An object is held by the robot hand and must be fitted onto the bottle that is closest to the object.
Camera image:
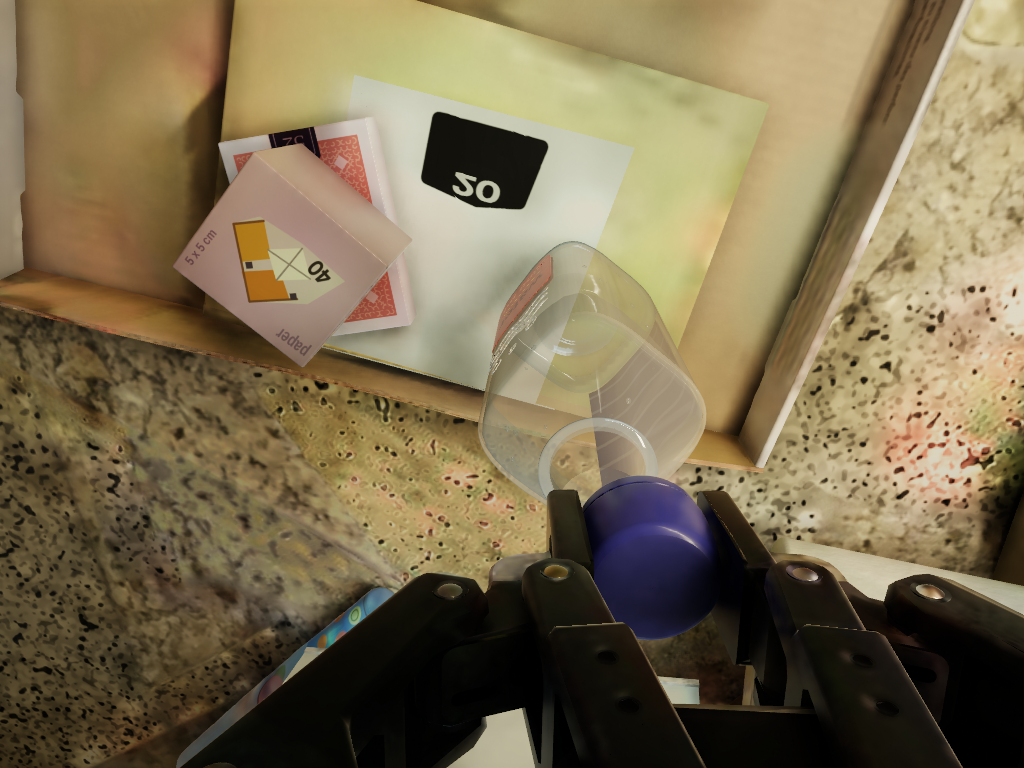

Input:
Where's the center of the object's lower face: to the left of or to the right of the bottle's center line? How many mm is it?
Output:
Right, 7 mm

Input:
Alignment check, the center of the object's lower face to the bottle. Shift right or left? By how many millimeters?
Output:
Left, 7 mm

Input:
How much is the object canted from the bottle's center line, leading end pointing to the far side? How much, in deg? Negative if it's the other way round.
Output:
1

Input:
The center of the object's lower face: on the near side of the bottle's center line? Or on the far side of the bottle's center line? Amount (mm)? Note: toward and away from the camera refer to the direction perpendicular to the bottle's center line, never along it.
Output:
Near side, 2 mm

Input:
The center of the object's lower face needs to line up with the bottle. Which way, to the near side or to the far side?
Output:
Far side
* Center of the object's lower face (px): (637, 529)
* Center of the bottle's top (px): (602, 508)
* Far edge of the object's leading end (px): (646, 581)
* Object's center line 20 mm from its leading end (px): (652, 582)
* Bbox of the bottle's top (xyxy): [557, 468, 648, 545]
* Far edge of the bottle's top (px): (609, 546)
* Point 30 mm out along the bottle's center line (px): (612, 583)
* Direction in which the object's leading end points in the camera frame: [0.02, -0.35, 0.94]
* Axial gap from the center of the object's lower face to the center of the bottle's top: 15 mm
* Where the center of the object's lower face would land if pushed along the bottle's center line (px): (630, 495)
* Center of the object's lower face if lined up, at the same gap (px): (607, 542)
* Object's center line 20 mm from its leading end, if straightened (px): (649, 584)
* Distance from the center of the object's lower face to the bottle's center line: 8 mm
